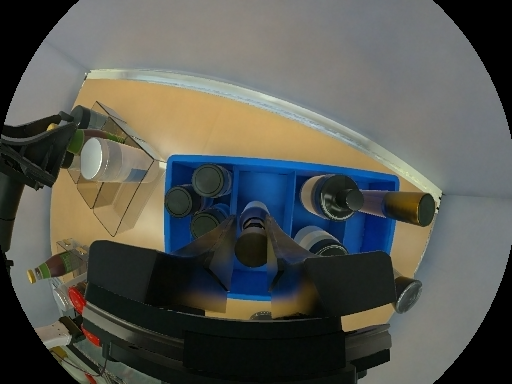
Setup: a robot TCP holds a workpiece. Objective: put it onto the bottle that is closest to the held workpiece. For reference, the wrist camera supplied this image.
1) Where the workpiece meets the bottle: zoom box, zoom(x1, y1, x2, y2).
zoom(180, 190, 280, 290)
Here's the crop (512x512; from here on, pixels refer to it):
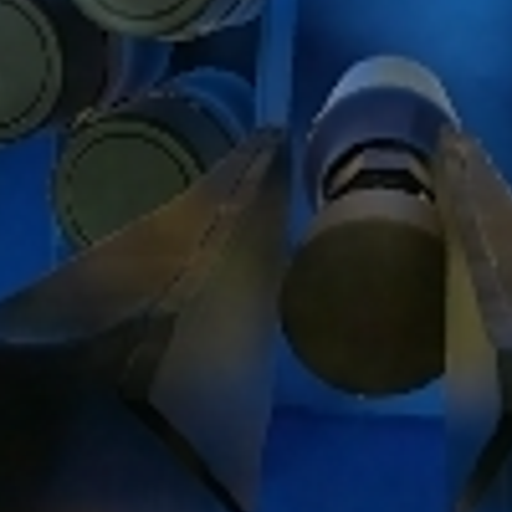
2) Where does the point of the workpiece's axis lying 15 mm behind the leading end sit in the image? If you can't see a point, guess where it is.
(376, 303)
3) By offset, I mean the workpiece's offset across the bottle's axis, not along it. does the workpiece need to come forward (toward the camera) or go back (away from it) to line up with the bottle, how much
forward, 3 mm
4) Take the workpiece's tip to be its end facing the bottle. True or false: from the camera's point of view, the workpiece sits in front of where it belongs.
False
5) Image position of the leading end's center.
(380, 271)
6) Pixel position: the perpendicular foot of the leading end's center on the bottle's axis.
(381, 251)
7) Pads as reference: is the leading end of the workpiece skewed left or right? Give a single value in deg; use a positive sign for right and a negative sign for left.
-1
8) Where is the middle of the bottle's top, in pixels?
(383, 223)
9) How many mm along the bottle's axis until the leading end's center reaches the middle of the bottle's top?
Can't tell exactly from nearly end-on: roughly 5 to 22 mm. A look from the side would settle it.
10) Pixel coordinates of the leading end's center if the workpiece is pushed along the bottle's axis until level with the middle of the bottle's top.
(381, 242)
